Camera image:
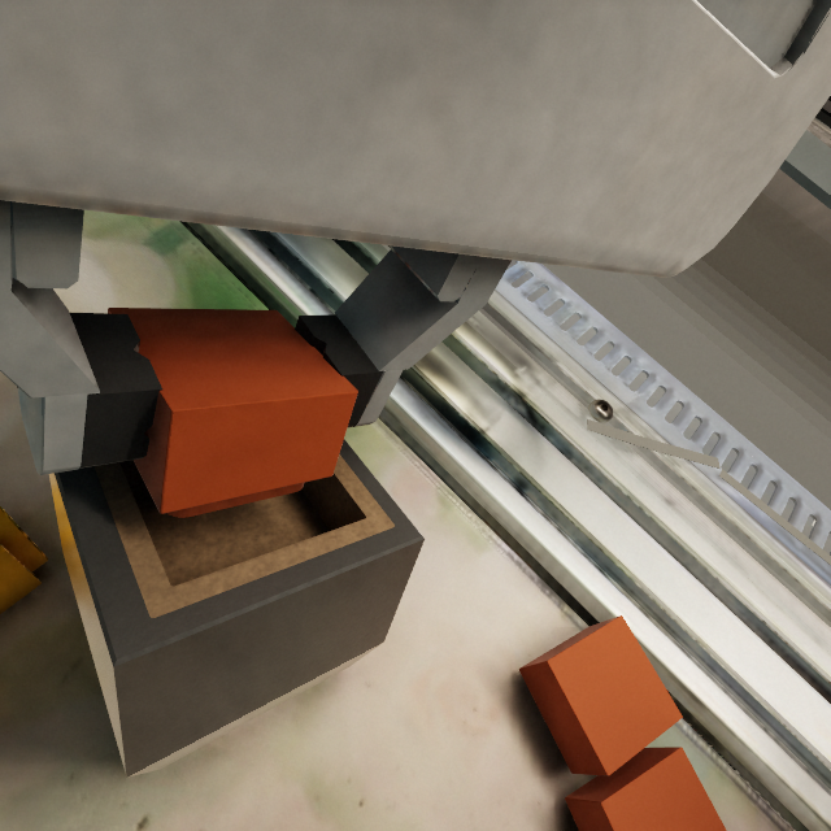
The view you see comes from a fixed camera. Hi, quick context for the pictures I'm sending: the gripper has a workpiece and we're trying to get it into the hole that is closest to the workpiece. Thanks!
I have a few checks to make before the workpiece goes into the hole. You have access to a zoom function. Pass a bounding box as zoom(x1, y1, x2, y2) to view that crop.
zoom(0, 280, 480, 760)
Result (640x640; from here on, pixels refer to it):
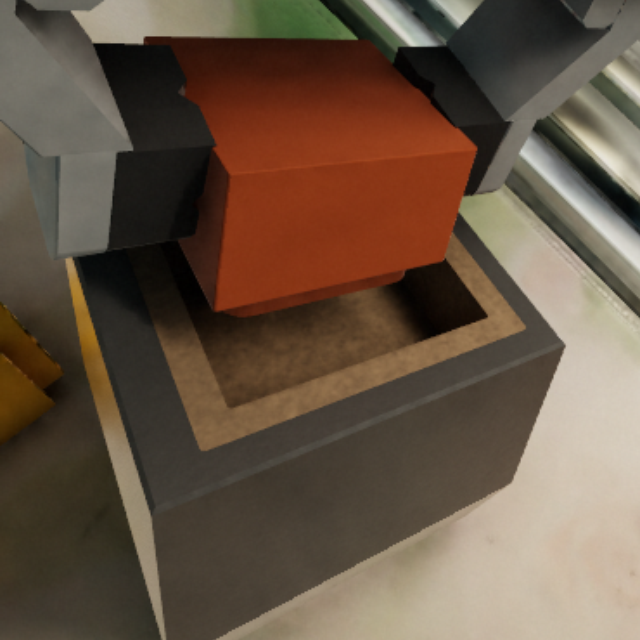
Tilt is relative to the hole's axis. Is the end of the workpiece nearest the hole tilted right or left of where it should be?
left
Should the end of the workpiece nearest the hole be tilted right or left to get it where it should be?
right
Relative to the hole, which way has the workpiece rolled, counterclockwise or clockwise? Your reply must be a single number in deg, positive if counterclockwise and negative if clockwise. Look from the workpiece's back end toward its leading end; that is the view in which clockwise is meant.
1
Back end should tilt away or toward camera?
toward
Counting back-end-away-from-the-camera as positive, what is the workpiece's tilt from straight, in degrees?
4 degrees
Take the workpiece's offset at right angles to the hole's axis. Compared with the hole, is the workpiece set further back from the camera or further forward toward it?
Further back
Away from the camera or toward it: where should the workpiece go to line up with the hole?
Toward it
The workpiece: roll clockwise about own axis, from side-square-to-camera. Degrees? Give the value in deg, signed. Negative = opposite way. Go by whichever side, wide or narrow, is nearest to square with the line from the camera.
-27
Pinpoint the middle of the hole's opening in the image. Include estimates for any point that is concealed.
(319, 266)
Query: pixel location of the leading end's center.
(288, 240)
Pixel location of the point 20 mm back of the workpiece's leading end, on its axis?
(308, 121)
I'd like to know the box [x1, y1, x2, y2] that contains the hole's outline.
[147, 170, 489, 409]
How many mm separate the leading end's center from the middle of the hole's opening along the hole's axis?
2.0 mm
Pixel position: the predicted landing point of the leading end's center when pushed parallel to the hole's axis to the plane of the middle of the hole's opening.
(287, 250)
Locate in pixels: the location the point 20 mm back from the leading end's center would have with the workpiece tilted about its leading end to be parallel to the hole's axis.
(295, 126)
